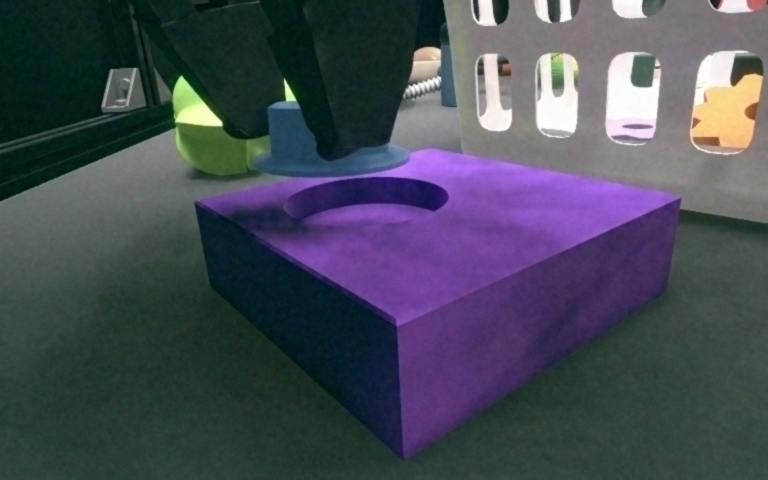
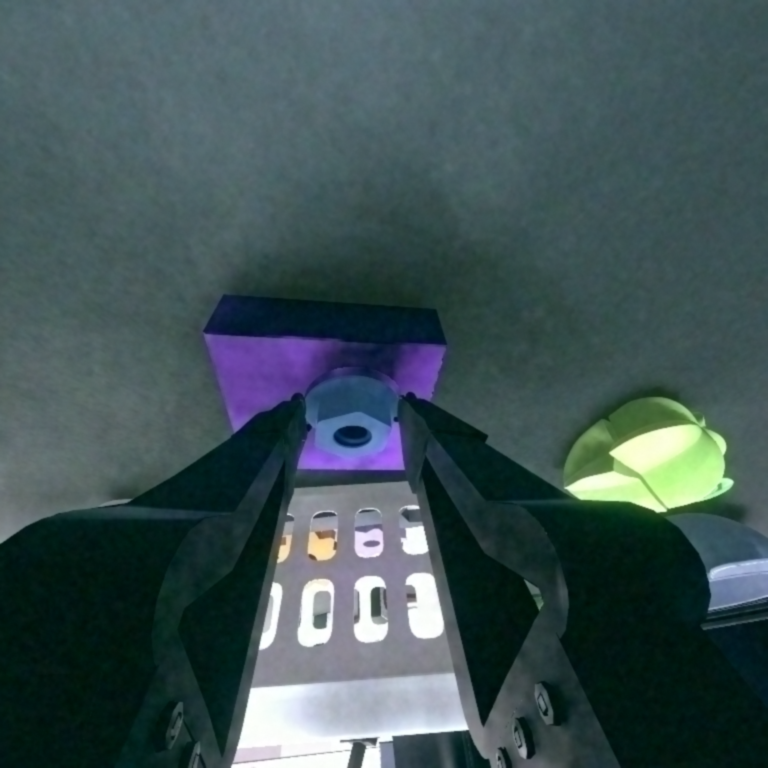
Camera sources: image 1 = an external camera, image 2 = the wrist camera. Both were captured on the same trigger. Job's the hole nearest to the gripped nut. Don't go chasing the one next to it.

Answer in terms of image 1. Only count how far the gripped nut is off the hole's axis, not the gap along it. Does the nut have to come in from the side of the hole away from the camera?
No
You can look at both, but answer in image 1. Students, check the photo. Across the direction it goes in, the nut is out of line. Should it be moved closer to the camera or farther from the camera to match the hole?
Farther
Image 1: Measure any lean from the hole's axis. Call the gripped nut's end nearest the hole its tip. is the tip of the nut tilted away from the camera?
no
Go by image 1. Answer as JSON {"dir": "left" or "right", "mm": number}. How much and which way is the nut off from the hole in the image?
{"dir": "left", "mm": 7}
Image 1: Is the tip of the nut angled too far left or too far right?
Too far left
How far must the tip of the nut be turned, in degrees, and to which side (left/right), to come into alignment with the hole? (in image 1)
1.7 degrees, right
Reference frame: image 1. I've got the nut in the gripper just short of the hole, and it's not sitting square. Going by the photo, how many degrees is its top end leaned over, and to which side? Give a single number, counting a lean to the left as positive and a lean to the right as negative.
-1.7°
